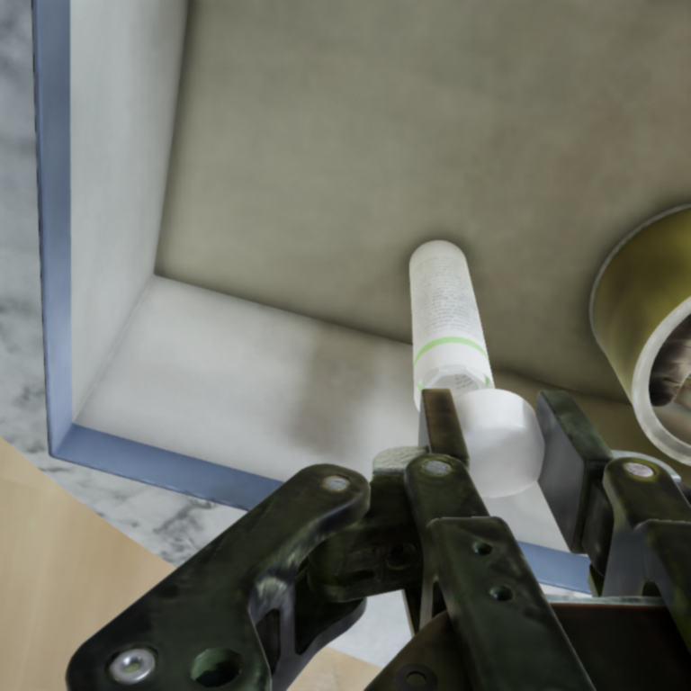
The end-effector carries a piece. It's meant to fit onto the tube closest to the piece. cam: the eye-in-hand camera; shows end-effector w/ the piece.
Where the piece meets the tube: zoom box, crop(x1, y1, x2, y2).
crop(300, 230, 580, 510)
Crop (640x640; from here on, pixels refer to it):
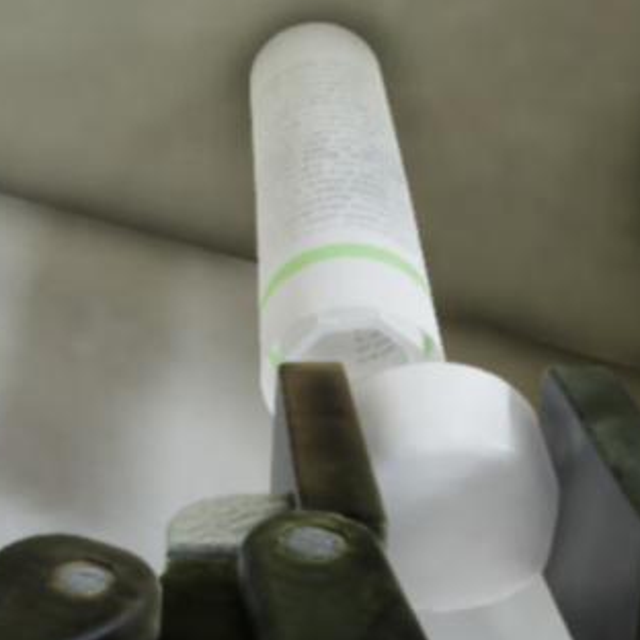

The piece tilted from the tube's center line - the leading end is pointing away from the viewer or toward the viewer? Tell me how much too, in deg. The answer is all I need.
0.8° away

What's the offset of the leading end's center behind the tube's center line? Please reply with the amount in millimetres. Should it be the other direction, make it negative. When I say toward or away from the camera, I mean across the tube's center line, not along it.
-8
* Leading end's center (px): (429, 450)
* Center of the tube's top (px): (353, 380)
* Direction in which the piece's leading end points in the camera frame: [0.05, -0.49, 0.87]
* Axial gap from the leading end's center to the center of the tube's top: 27 mm
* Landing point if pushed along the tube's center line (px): (403, 320)
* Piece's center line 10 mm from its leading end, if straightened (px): (441, 508)
